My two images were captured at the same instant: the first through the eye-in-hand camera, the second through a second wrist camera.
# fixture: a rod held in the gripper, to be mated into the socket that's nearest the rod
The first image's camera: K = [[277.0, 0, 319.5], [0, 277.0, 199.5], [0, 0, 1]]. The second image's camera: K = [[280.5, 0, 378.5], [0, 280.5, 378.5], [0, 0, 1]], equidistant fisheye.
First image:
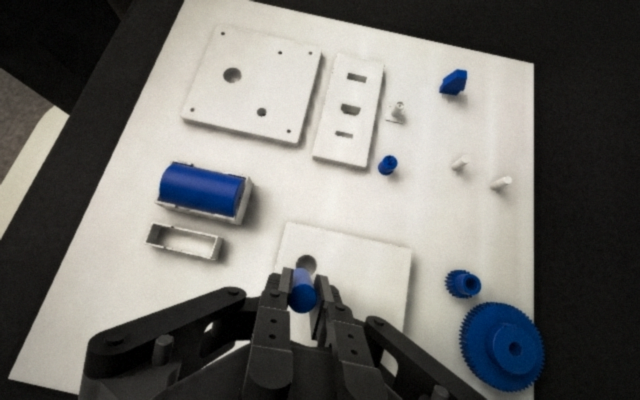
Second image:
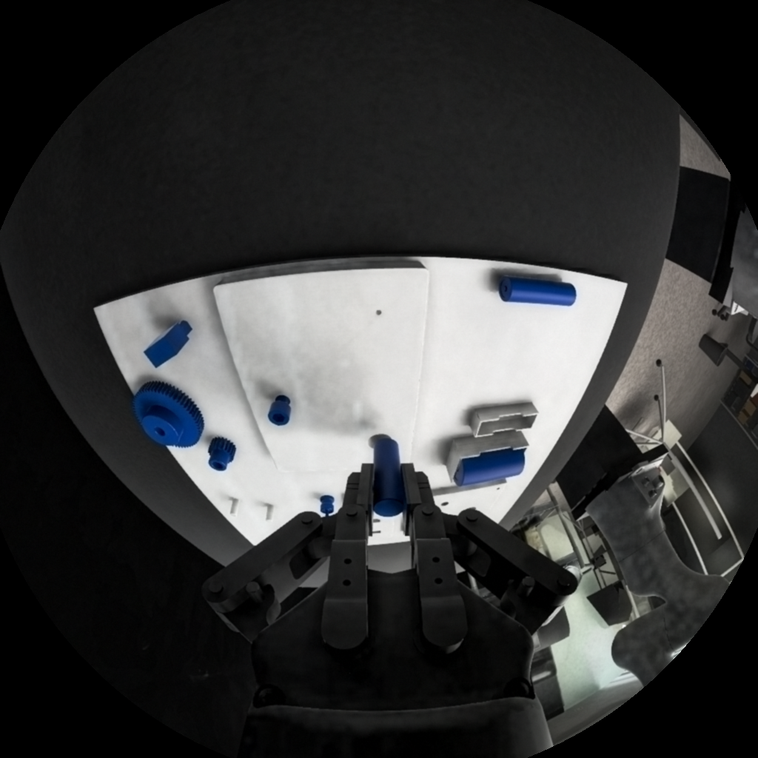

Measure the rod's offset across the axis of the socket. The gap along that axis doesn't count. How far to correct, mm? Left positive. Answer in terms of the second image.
3.8 mm

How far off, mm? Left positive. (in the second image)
-3.8 mm

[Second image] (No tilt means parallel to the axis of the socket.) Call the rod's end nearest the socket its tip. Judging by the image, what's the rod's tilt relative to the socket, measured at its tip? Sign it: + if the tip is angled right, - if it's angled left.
4°

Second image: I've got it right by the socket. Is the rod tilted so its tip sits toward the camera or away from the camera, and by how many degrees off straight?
Tip away from the camera, 12°

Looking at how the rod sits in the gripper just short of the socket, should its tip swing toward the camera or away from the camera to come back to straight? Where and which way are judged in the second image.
Its tip should swing 12° toward the camera.

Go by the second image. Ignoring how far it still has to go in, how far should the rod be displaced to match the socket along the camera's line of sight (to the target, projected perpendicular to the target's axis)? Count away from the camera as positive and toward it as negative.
+10.3 mm

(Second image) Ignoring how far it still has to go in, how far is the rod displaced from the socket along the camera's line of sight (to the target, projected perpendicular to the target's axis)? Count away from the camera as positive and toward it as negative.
-10.3 mm

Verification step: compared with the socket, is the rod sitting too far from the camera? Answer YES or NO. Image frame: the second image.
NO
